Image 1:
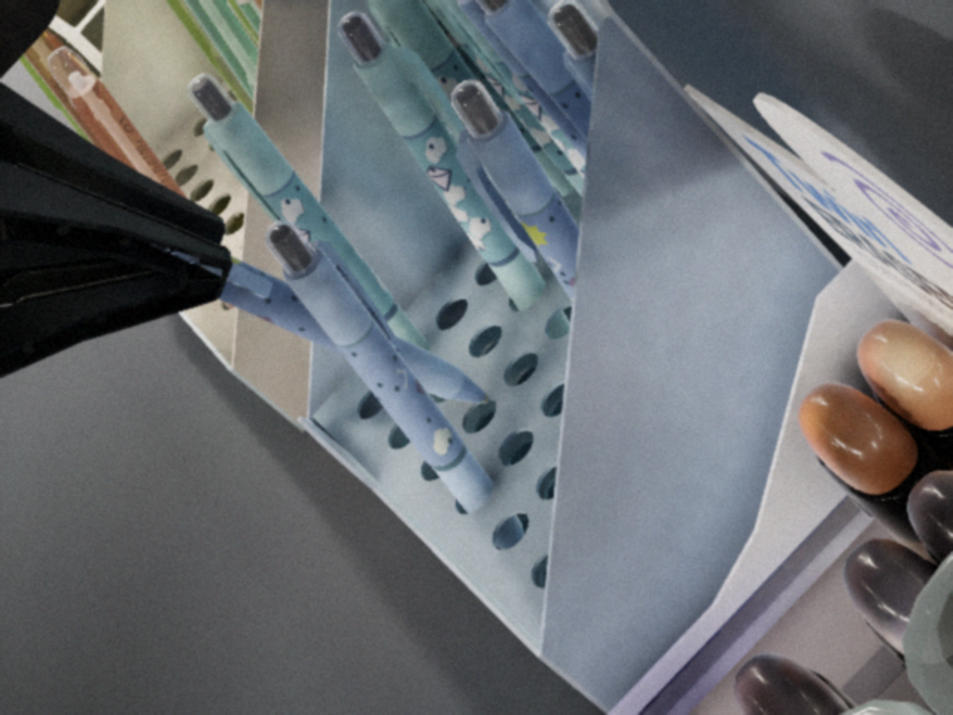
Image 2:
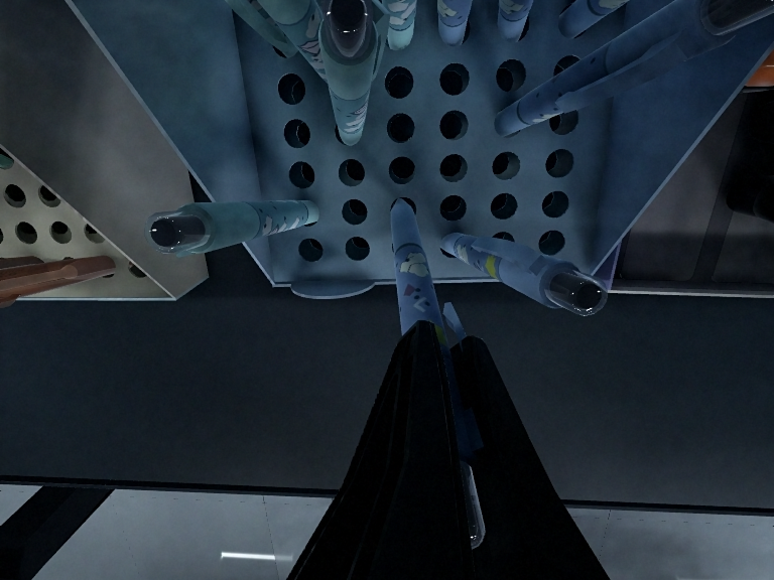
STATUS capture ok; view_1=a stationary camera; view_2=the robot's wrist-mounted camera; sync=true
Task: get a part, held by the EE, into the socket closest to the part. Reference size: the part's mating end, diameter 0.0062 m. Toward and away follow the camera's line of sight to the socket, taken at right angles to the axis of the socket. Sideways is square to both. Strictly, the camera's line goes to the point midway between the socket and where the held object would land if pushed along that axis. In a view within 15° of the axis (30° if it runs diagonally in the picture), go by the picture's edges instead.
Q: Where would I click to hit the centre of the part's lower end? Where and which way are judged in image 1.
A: [486, 399]

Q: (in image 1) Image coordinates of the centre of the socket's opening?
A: [479, 415]

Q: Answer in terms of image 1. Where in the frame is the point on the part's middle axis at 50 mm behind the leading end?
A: [351, 336]

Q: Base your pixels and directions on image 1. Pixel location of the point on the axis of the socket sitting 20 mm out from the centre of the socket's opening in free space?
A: [433, 374]

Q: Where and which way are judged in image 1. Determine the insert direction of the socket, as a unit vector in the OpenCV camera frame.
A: [0.62, 0.57, 0.55]

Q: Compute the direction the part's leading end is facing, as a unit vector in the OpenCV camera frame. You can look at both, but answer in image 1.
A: [0.70, 0.34, 0.63]

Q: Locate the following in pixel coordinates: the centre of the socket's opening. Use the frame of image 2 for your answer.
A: [403, 210]

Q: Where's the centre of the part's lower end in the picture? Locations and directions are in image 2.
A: [399, 200]

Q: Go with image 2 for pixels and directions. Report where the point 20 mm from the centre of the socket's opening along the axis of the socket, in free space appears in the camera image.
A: [401, 219]

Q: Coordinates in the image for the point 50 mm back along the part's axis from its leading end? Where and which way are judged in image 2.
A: [409, 256]

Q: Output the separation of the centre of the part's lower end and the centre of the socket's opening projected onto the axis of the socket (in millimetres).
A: 1 mm

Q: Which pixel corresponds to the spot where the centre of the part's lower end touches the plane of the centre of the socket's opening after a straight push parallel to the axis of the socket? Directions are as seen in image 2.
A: [399, 200]

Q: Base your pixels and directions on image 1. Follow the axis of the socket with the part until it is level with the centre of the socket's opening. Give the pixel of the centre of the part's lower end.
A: [488, 401]

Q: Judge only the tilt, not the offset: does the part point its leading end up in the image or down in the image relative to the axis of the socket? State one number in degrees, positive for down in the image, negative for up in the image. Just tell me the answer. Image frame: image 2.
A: -13

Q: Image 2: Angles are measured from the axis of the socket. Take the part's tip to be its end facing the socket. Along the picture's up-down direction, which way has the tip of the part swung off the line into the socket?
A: Upward

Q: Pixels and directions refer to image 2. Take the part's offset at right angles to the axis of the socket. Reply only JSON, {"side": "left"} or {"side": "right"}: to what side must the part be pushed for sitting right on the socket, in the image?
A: {"side": "right"}

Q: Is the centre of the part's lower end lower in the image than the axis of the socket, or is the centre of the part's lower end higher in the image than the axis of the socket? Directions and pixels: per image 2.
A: Higher

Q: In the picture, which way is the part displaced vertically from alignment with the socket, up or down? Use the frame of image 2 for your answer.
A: Up

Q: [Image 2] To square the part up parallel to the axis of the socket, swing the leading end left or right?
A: Right

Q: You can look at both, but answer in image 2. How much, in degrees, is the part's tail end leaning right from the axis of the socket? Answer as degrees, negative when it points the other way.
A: 7
